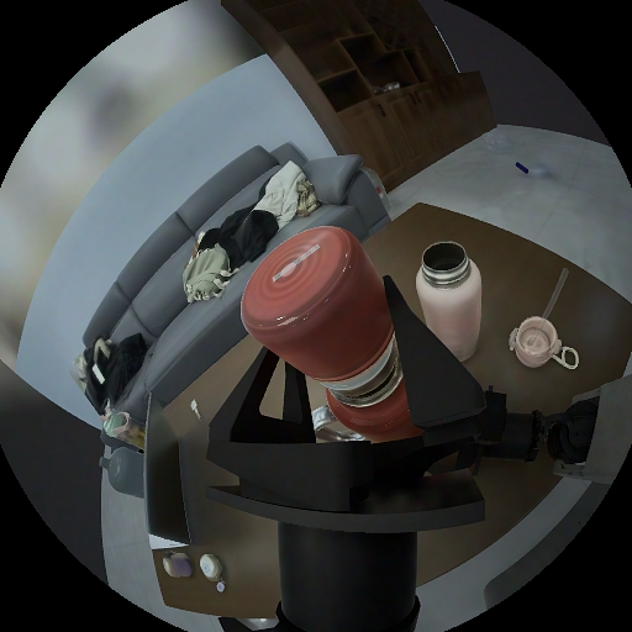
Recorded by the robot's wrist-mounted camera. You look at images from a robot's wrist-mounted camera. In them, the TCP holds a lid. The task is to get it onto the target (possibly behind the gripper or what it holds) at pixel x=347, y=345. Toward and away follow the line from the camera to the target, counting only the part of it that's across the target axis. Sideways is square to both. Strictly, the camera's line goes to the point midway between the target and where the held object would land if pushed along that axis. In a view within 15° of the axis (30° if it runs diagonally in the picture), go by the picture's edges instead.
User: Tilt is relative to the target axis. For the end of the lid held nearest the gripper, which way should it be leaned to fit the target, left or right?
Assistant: right
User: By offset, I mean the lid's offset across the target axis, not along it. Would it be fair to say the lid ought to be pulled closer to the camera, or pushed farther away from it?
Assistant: pulled
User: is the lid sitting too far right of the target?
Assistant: yes
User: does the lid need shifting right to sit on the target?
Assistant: no
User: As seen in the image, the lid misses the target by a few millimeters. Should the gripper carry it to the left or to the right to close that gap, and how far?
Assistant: To the left, 3.4 mm
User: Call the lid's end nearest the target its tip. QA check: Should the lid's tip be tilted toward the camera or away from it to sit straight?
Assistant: The tip should be tilted 3° toward the camera.
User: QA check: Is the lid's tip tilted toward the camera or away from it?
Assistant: The tip is tilted 3° away from the camera.
